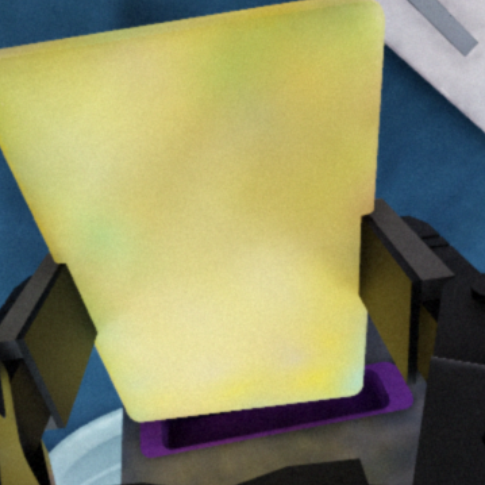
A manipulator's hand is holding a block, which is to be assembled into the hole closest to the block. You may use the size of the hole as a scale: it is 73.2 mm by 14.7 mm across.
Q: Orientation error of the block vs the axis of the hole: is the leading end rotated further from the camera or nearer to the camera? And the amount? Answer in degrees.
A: 5.1 degrees nearer
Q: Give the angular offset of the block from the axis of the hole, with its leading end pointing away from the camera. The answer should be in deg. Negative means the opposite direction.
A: -5.1
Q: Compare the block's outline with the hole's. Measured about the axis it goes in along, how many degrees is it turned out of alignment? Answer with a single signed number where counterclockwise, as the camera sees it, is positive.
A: -4.5 degrees
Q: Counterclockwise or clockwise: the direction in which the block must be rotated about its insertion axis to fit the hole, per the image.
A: counterclockwise
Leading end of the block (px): (242, 396)
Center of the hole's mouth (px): (271, 408)
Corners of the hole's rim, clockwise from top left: (160, 409), (374, 367), (393, 406), (162, 451)
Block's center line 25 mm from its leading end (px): (231, 341)
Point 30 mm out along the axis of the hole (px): (264, 352)
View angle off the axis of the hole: 29.4 degrees
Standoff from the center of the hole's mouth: 0.0101 m
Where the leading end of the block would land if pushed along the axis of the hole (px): (246, 413)
